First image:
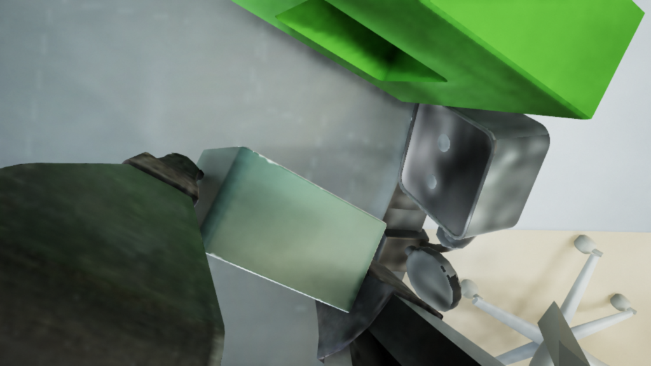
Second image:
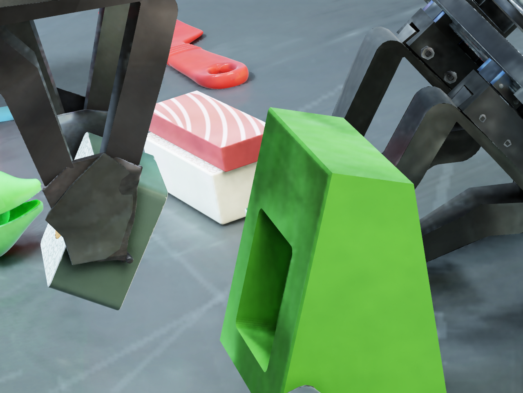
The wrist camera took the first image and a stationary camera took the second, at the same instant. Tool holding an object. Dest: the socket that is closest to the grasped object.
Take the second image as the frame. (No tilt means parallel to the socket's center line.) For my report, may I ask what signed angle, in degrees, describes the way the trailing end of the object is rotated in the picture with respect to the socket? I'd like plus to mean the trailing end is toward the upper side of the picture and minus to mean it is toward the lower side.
+12°

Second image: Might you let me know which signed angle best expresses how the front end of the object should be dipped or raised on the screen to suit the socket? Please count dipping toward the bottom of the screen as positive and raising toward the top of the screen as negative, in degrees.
-12°

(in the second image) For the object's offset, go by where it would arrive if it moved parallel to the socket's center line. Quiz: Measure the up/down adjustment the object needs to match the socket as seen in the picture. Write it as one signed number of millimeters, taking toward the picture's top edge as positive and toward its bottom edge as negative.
-11.8 mm

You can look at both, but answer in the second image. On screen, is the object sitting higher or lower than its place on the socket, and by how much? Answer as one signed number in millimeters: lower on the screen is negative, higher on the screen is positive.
+11.8 mm

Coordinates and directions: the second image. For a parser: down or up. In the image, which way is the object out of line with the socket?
up
